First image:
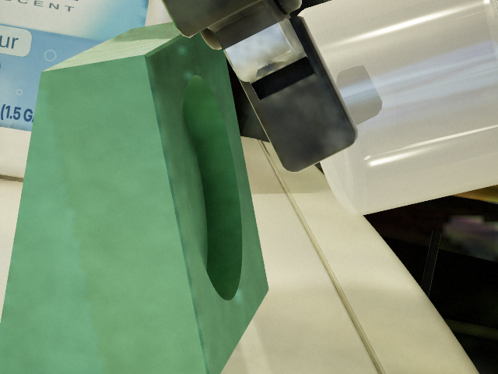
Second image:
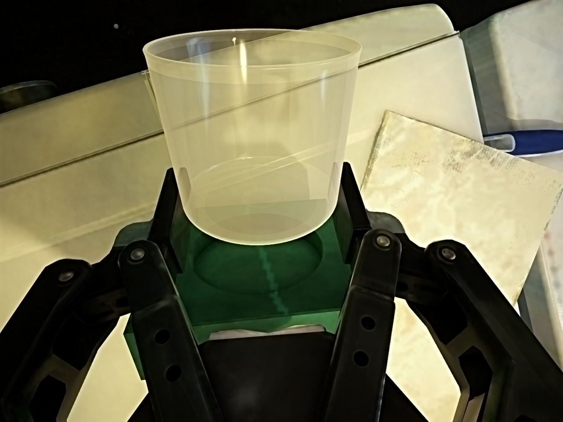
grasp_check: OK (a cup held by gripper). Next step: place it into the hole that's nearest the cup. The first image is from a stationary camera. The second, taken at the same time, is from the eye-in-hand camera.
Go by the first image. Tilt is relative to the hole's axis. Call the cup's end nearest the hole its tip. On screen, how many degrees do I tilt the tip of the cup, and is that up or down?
6°, up

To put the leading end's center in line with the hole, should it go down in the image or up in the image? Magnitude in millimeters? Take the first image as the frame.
Down, 16 mm

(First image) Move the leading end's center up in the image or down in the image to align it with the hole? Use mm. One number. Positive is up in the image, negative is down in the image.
-16

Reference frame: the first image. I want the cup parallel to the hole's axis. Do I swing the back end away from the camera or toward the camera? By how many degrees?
Away, 1°

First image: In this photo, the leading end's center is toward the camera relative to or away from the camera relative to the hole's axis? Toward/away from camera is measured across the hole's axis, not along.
Toward

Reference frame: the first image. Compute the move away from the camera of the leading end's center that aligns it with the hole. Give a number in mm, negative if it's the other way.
5
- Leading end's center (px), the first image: (322, 115)
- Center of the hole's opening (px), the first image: (213, 187)
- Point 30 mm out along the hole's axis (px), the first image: (312, 173)
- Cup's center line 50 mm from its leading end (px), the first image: (491, 69)
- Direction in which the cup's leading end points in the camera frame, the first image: [-0.94, 0.25, 0.22]
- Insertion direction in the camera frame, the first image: [-0.97, 0.14, 0.20]
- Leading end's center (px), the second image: (261, 198)
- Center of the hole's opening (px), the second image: (257, 246)
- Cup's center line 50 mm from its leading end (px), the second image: (255, 69)
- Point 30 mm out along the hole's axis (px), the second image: (253, 194)
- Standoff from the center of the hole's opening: 36 mm
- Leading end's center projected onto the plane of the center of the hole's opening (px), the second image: (264, 267)
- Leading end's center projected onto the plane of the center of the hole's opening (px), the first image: (201, 134)
